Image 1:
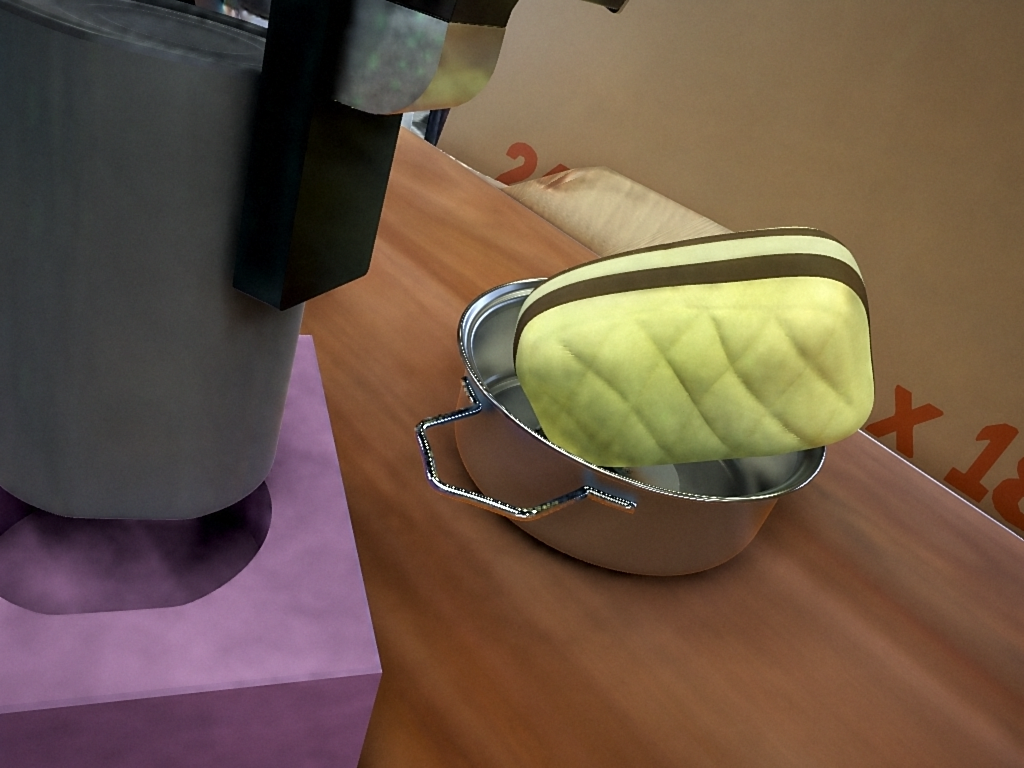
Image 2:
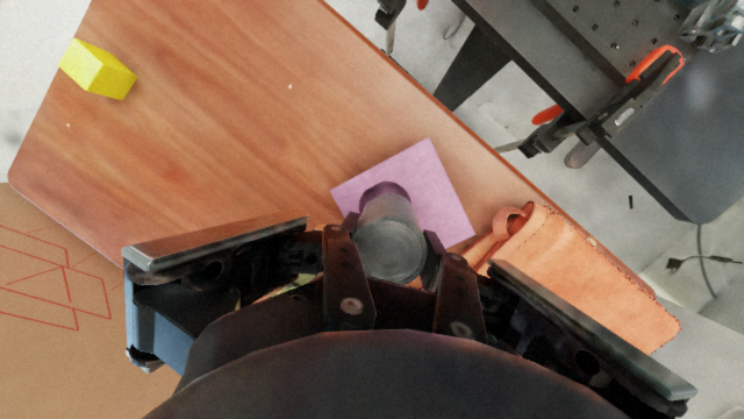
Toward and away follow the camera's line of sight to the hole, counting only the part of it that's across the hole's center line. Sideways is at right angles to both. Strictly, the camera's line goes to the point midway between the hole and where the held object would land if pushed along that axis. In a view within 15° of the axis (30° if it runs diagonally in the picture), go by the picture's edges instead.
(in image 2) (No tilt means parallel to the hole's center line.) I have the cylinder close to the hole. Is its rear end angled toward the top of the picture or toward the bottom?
Bottom
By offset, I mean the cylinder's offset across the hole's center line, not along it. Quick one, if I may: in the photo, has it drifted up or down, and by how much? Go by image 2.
Down, 7.5 mm
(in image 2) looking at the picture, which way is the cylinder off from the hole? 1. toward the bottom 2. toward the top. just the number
1
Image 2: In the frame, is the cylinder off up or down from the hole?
down
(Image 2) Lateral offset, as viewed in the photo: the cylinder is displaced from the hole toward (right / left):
Right
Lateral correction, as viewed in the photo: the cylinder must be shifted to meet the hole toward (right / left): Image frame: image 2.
Left
